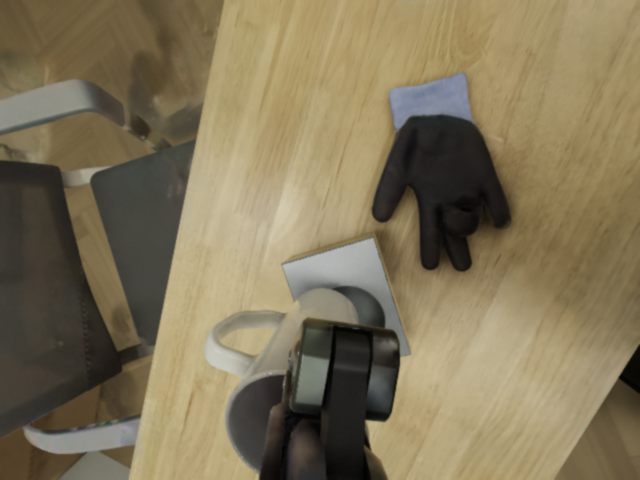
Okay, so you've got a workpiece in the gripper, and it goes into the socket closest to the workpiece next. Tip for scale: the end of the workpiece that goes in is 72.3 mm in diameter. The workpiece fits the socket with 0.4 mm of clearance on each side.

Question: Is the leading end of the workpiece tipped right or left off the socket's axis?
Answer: left
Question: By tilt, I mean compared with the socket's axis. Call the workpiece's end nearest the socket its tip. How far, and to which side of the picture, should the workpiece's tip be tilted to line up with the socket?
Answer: 4° to the right
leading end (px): [324, 319]
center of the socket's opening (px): [349, 320]
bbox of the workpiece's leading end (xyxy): [291, 287, 358, 348]
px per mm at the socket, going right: 1.0
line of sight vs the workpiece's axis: 31°
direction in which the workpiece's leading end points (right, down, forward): [0.15, -0.24, 0.96]
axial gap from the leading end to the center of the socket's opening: 10.9 mm
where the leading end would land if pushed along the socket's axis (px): [326, 314]
